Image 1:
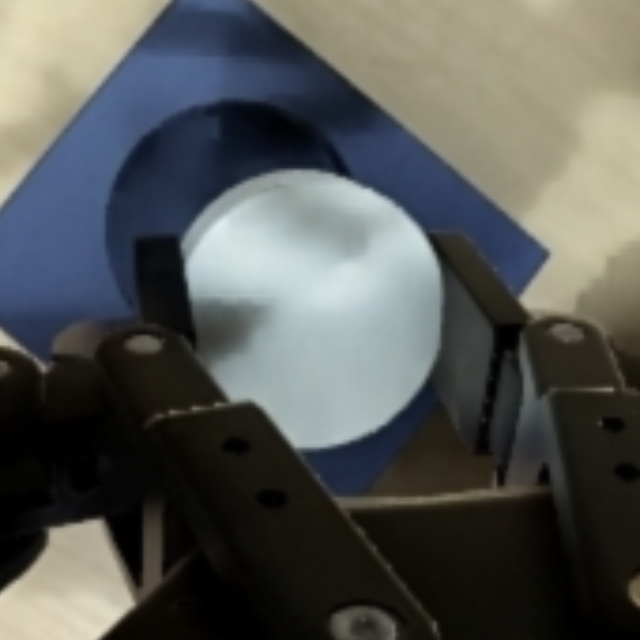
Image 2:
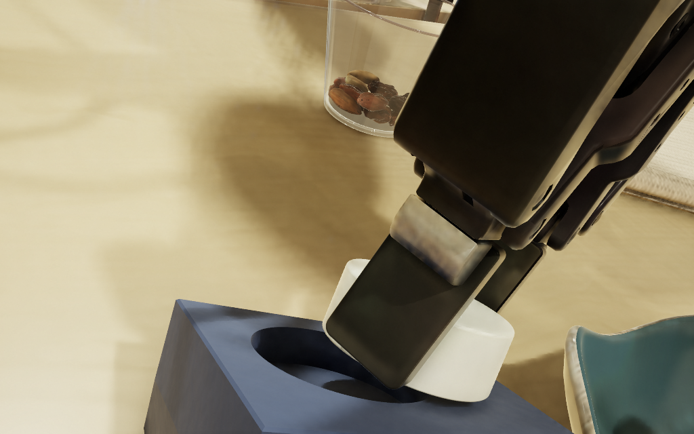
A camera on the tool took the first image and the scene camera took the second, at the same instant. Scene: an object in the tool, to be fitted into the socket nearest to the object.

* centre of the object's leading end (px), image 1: (295, 297)
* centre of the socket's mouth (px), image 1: (235, 229)
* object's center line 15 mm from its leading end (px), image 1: (312, 316)
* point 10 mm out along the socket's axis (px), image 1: (241, 231)
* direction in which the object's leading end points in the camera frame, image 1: [-0.03, -0.02, 1.00]
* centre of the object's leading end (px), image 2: (405, 356)
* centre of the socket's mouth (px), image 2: (342, 361)
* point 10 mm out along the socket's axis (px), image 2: (353, 322)
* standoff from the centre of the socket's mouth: 4.4 mm
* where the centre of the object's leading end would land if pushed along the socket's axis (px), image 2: (400, 372)
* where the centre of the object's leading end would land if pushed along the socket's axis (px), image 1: (291, 295)

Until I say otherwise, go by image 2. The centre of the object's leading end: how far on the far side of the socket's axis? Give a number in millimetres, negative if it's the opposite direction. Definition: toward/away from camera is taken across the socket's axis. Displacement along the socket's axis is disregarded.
5.7

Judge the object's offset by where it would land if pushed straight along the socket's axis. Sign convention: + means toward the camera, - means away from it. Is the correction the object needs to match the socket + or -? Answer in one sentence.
The correction is +.

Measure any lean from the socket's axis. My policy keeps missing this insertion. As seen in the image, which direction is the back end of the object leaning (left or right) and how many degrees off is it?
Right, 6 degrees

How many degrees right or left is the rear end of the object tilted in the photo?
6° right.

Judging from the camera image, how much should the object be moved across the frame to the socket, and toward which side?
14.3 mm toward the left

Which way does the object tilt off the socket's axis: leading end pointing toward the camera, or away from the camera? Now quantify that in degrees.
away, 1 degree

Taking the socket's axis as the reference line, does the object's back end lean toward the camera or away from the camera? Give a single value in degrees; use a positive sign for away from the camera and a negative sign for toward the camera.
-1
